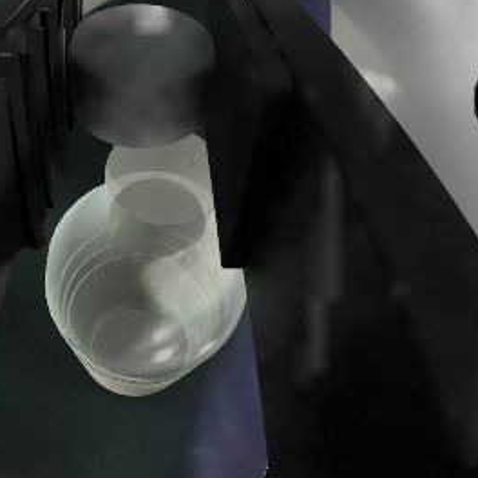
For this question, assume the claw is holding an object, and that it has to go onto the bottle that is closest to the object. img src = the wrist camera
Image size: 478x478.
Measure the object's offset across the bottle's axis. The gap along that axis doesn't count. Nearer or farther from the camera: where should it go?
nearer
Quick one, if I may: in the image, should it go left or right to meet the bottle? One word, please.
right
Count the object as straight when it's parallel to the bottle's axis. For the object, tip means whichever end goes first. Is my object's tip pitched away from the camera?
No.
